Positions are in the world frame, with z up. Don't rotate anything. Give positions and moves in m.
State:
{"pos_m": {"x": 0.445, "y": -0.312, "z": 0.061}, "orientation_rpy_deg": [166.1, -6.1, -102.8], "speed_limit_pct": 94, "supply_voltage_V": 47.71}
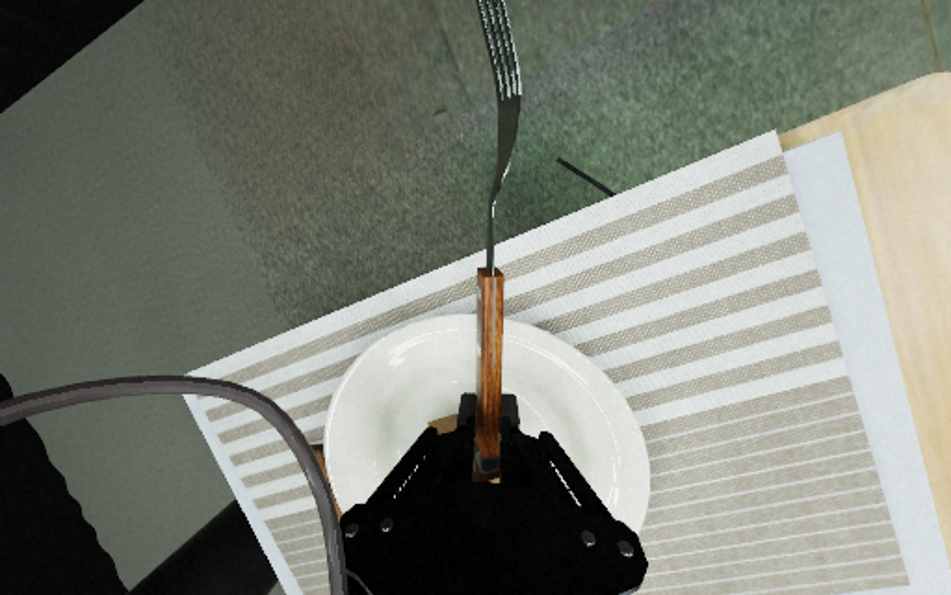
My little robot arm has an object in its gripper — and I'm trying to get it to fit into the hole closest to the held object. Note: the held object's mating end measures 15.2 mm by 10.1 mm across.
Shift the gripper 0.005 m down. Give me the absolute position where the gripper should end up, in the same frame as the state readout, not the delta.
{"x": 0.445, "y": -0.312, "z": 0.056}
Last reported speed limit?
94%
